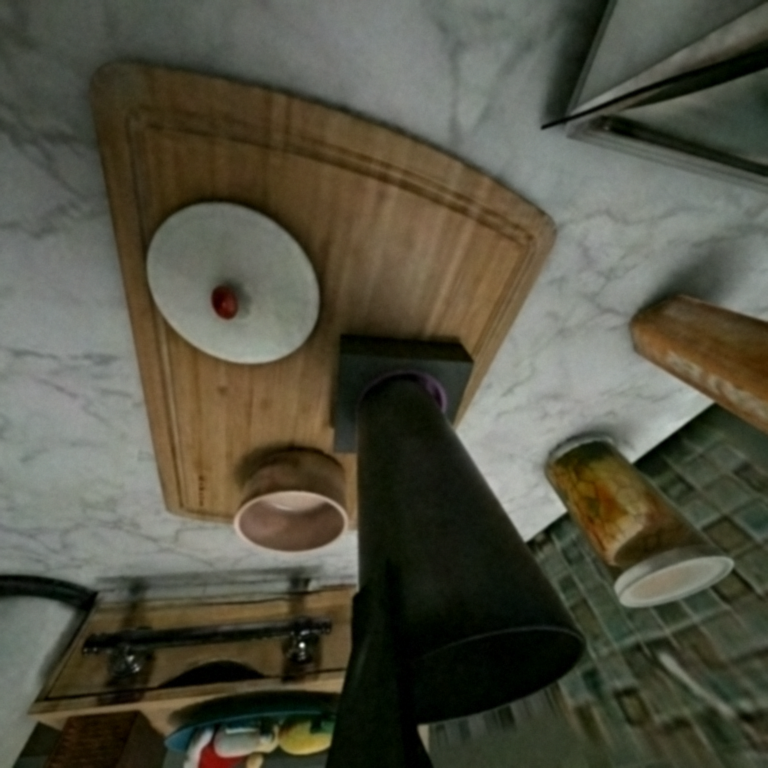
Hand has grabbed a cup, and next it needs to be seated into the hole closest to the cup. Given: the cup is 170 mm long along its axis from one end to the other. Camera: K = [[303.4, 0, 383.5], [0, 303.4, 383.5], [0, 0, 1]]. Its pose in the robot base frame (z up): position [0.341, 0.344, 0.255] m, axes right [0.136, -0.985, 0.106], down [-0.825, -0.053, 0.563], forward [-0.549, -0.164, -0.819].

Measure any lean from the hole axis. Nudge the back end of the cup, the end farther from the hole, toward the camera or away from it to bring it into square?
Away from it

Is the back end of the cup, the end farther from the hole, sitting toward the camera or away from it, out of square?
Toward the camera

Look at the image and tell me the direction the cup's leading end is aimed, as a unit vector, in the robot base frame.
[-0.07, 0.03, -1.00]

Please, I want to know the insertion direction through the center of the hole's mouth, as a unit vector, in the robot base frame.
[0.00, 0.00, -1.00]

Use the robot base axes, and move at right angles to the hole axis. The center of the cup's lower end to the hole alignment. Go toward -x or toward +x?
+x

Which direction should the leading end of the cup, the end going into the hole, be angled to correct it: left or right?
right

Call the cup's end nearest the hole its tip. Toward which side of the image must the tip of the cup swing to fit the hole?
Right
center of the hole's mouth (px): (401, 410)
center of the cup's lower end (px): (396, 415)
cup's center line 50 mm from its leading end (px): (408, 457)
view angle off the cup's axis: 38 degrees
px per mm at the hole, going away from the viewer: 0.9
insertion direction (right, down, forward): [-0.11, -0.56, 0.82]
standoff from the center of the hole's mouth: 4.2 mm
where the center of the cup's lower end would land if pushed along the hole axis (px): (395, 412)
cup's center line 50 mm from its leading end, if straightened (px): (406, 460)
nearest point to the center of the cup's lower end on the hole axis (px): (401, 413)
